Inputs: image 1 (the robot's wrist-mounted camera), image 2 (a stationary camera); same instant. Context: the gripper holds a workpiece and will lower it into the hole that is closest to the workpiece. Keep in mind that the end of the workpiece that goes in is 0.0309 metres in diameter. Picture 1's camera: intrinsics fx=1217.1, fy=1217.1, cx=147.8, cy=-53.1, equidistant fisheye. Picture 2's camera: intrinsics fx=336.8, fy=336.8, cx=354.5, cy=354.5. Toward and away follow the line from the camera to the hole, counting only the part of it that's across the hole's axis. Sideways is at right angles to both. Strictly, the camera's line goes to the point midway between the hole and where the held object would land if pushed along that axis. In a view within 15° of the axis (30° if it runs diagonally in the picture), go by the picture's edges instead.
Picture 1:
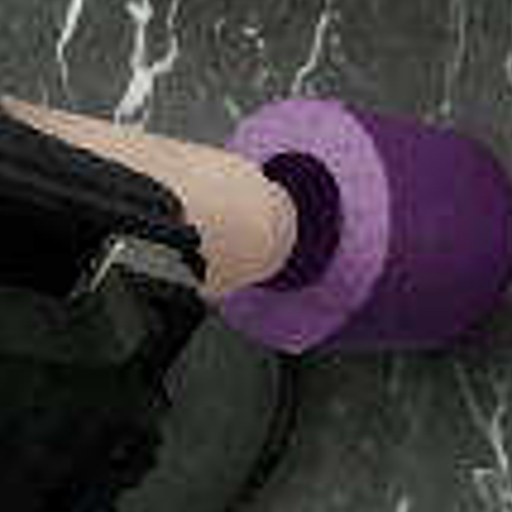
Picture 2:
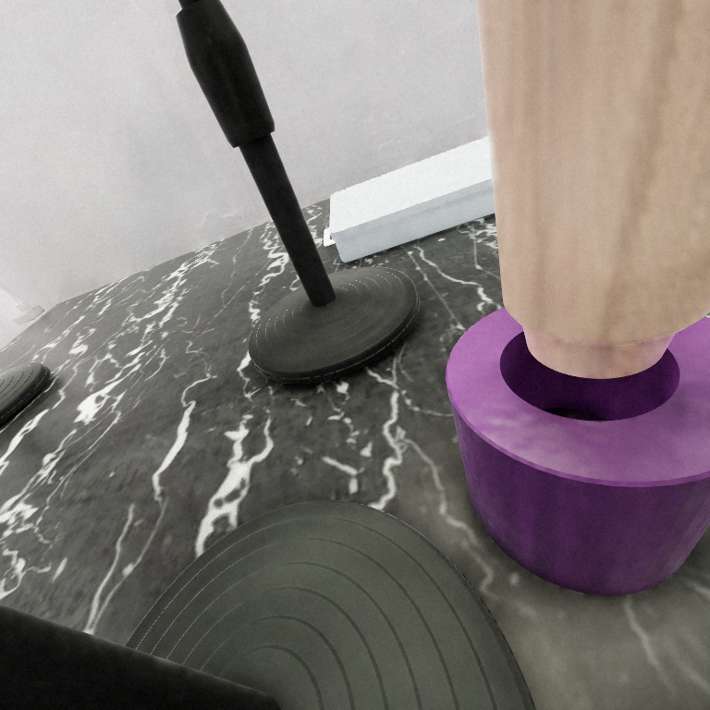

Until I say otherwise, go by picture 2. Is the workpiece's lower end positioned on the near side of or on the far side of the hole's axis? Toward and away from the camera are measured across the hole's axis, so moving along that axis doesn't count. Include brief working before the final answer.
Picture 2: leading end at [589, 343], hole at [579, 362]
Picture 1: leading end at [261, 230], hole at [287, 221]
Let g be the gap along the axis, d the offset away from picture 2's camera, and s the offset to the right in picture 2
s ≈ 1.3 mm
In picture 2 it looks 3.9 mm out along the axis: 0.74 g + 0.68 d - 0.01 s = 3.9
In picture 1 it looks 5.3 mm out along the axis: 0.68 g - 0.42 d - 0.61 s = 5.3
Solving: g = 7.5 mm, d = -2.4 mm
Answer: Near side

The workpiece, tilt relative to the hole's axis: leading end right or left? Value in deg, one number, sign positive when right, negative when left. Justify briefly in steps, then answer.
Leading end at [589, 343]
30 mm back along its center line: [608, 182]
If it were straight, that would be at [610, 183]
The difference has a component of 2.4 px left
At about 8.71 px/mm, that's 2.4 / 8.71 = 0.3 mm
Its tail end leans asin(0.3 / 30) = 1° that way, so its leading end points right
Answer: 1

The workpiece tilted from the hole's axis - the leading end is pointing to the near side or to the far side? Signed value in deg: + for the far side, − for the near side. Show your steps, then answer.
Leading end at [589, 343]
30 mm back along its center line: [608, 182]
If it were straight, that would be at [610, 183]
The difference has a component of 1.2 px to the far side
At about 2.52 px/mm, that's 1.2 / 2.52 = 0.5 mm
Its tail end leans asin(0.5 / 30) = 1° that way, so its leading end points to the near side
Answer: -1

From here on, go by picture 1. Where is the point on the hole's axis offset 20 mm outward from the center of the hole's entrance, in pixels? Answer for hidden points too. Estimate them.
[223, 213]

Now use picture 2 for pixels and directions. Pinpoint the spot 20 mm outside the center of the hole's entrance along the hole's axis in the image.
[589, 281]

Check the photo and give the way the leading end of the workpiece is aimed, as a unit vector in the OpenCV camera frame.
[0.31, 0.76, 0.58]

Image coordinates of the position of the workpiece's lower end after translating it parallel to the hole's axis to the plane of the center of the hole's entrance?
[585, 370]

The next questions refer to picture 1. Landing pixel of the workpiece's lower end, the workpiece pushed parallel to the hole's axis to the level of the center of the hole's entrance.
[284, 233]
